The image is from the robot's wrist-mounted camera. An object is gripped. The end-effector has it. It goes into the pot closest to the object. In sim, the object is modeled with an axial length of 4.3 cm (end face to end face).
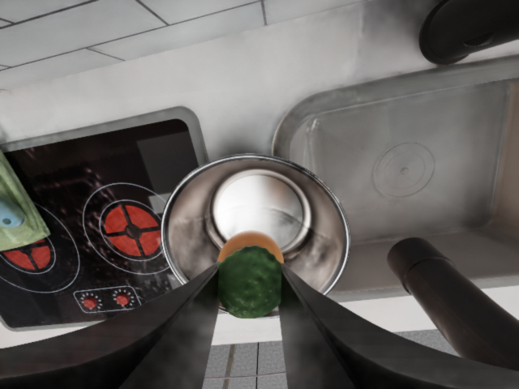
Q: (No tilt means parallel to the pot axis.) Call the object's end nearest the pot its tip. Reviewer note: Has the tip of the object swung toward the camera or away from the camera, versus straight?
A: The tip has swung 22° away from the camera.
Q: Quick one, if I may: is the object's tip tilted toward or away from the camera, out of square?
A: Away
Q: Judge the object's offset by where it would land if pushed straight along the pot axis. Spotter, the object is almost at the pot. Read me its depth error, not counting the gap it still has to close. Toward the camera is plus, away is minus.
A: -4.5 mm
